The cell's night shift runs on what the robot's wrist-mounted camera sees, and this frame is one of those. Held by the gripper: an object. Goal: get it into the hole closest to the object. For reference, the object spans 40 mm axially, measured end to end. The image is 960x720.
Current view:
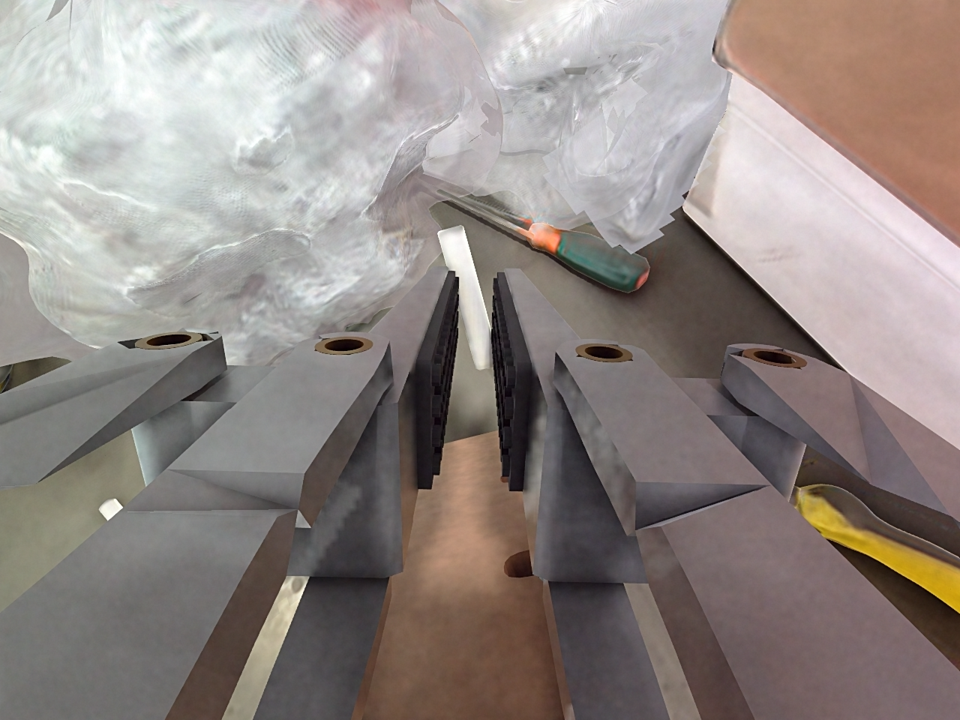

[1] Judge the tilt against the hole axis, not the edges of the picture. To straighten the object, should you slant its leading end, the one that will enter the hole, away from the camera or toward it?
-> toward

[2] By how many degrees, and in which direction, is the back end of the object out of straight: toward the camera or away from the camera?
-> 10°, toward the camera

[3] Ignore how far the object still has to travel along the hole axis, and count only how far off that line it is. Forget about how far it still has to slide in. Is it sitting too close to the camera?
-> Yes

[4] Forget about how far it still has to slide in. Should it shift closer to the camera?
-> No

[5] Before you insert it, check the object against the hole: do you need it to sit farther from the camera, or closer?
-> Farther
